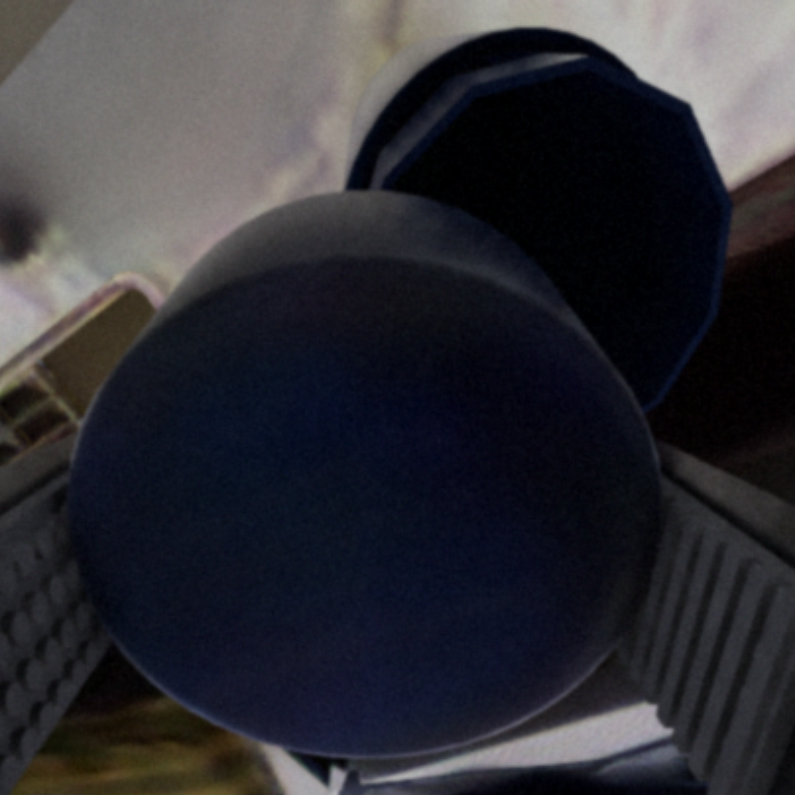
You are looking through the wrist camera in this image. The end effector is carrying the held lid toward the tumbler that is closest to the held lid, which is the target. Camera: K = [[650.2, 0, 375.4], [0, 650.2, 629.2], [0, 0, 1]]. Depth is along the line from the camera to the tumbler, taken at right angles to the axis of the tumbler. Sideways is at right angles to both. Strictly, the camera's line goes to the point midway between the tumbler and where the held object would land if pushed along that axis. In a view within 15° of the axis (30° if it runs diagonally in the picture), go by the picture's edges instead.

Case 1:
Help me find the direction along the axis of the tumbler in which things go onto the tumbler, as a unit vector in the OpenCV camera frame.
[-0.02, -0.67, 0.75]

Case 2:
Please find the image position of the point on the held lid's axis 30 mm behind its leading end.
(366, 569)

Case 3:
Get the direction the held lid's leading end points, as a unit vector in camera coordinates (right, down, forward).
[-0.01, -0.67, 0.74]

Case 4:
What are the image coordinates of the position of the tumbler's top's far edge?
(567, 460)

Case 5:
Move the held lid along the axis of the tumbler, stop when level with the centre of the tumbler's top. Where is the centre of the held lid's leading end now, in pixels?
(366, 394)

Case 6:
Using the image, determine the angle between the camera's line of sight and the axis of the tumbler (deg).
20°

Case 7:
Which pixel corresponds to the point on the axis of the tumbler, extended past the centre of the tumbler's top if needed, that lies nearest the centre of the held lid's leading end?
(569, 347)

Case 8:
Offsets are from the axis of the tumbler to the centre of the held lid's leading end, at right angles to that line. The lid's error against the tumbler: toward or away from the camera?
Away

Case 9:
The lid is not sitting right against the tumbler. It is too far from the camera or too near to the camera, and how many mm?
Too far from the camera, by 4.3 mm.

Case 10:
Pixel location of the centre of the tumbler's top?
(537, 302)

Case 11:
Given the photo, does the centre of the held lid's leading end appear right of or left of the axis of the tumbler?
left

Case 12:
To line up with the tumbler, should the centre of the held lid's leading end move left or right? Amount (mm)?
right, 31.1 mm

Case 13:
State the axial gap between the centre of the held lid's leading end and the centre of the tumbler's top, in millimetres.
21.2 mm

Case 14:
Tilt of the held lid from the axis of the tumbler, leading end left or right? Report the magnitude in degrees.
right, 1°

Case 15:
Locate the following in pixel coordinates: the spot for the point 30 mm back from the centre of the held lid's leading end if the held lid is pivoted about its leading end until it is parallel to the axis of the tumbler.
(369, 568)

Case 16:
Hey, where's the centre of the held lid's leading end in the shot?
(367, 450)

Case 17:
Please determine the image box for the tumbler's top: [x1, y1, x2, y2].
[353, 56, 728, 470]
